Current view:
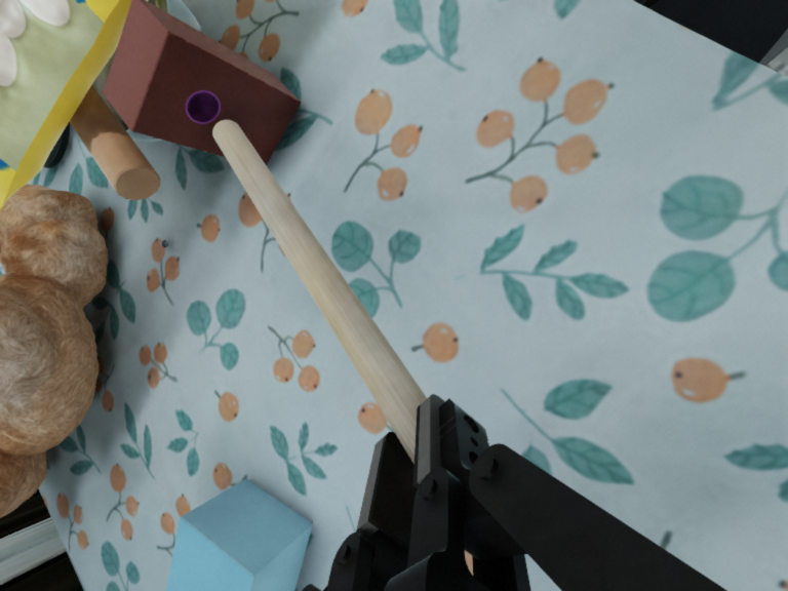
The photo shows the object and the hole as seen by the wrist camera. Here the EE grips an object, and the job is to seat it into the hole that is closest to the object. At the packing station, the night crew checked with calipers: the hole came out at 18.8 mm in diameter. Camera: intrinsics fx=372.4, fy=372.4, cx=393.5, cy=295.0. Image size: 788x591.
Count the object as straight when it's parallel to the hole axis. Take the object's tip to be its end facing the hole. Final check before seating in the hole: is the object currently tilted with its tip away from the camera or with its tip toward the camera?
It is tilted with its tip 9° away from the camera.
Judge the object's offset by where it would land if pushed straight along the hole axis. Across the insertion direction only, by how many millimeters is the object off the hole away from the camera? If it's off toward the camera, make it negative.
+7 mm
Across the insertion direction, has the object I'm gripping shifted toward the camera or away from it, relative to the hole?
It has shifted away from the camera.
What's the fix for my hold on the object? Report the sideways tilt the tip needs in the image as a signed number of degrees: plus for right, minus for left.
-5°
